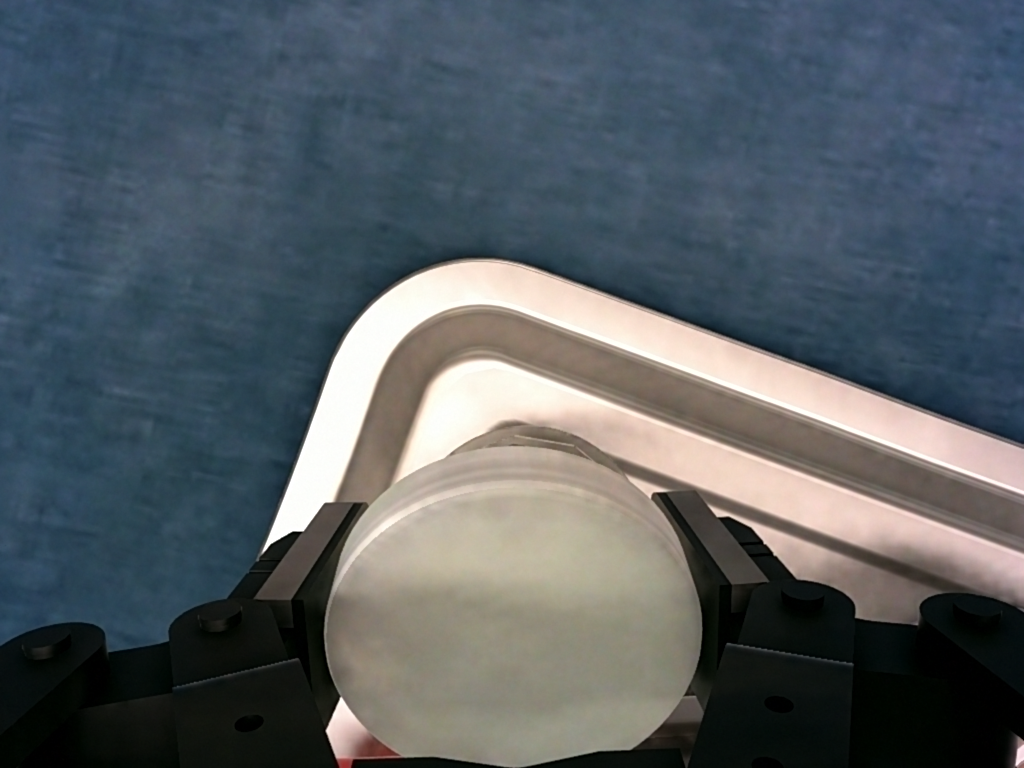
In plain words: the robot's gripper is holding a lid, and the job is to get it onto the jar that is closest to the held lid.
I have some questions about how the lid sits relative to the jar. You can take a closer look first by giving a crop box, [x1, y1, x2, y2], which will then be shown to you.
[160, 258, 670, 768]
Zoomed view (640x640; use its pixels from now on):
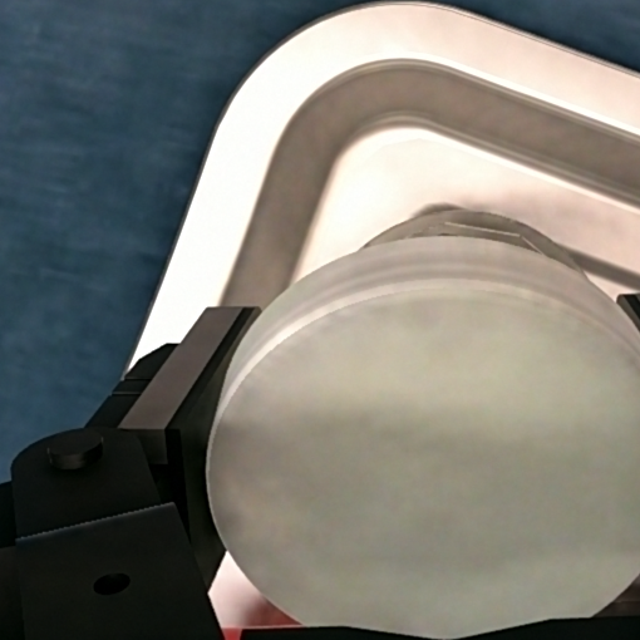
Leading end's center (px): (442, 429)
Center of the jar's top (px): (457, 376)
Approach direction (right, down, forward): [0.06, 0.03, 1.00]
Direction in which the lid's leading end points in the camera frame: [-0.02, -0.41, 0.91]
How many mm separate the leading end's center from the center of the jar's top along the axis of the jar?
Unclear from nearly end-on: probably 34 to 53 mm. A look from the side would settle it.
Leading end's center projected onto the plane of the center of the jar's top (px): (457, 377)
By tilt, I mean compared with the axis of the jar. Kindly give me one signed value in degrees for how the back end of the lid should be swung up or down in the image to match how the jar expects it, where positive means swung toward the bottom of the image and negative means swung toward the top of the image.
-26°
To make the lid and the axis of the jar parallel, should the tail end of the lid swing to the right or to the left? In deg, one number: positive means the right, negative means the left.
-4
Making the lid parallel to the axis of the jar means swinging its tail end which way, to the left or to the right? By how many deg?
4 degrees left
